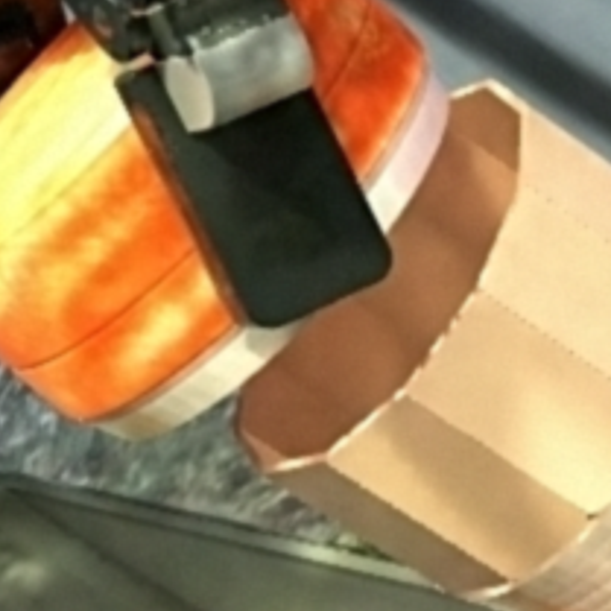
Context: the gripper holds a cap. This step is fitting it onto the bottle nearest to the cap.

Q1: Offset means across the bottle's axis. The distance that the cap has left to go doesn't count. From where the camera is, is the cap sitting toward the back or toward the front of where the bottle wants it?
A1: back
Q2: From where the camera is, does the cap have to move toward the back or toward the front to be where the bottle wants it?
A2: front
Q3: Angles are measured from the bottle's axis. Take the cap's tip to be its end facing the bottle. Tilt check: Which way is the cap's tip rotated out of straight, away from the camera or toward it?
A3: The tip is rotated 6° toward the camera.
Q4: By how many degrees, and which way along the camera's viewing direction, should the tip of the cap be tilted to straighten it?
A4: 6° away from the camera
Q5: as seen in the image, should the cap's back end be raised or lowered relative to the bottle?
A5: it should be lowered.
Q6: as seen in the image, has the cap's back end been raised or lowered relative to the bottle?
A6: it's been raised.
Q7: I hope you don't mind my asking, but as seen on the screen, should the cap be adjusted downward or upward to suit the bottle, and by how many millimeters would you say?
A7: Upward, 6 mm
